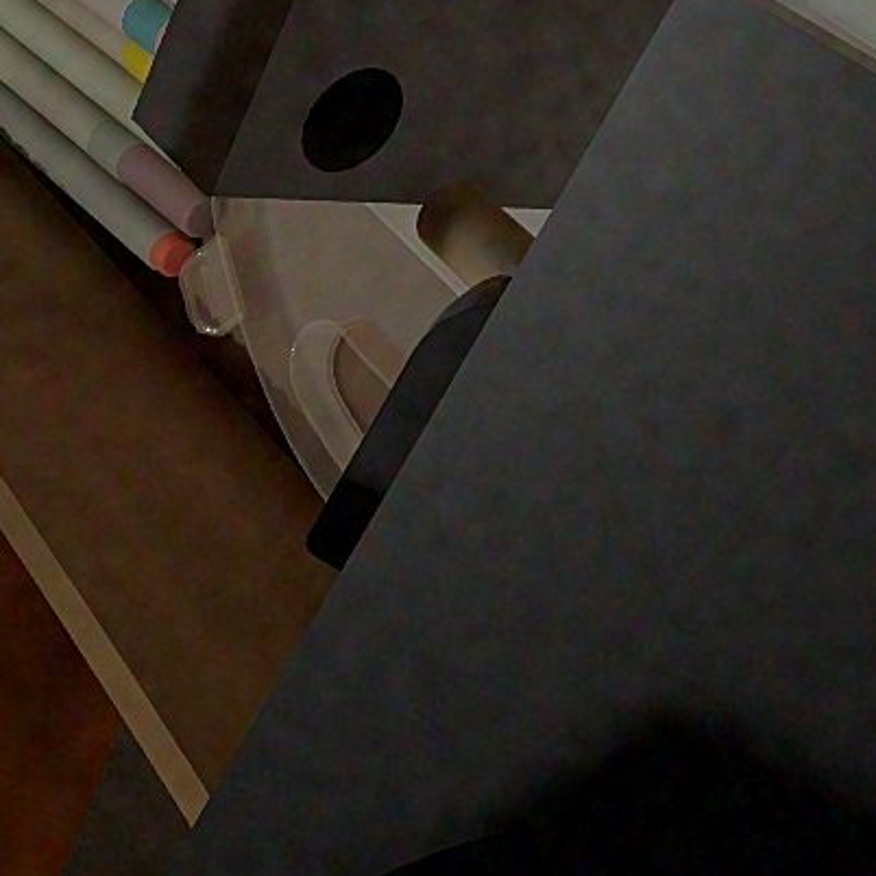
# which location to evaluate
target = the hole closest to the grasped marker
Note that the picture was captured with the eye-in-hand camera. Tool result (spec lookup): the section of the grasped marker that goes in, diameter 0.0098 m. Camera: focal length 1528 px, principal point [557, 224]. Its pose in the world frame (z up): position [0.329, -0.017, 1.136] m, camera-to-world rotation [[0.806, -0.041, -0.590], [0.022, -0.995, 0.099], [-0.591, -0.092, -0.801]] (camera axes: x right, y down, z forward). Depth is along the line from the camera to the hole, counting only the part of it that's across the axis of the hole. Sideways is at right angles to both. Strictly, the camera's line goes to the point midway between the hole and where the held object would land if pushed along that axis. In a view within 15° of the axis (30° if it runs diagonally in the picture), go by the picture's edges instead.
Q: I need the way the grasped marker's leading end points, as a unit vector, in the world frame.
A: [-0.82, 0.58, -0.03]
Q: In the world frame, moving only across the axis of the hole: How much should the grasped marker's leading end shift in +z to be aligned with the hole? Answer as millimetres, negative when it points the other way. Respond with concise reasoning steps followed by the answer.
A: Move down in the image ≈ -0.6 mm, along [-0.55, -0.76, 0.36]
Move away from the camera ≈ -9.7 mm, along [-0.21, -0.29, -0.93]
z: -0.6 × 0.36 + -9.7 × -0.93 = 8.8 mm
Answer: 8.8
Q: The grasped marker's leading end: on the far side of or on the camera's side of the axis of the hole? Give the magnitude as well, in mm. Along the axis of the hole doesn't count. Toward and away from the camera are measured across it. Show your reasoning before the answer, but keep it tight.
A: Leading end at [444, 210], hole at [353, 120]
Gap along the axis ≈ 12.5 mm
Pushed straight in, it lands at [386, 157]
Its miss has a component of 49.3 px away from the camera
Scale that way ≈ 5.06 px/mm
Offset = 49.3 / 5.06 = 9.7 mm
Answer: 9.7 mm to the far side
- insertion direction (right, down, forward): [-0.64, -0.55, 0.54]
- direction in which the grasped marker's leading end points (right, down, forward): [-0.63, -0.54, 0.56]
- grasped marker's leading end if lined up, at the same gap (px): [412, 174]
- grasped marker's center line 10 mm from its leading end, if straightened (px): [493, 254]
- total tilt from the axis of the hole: 2°
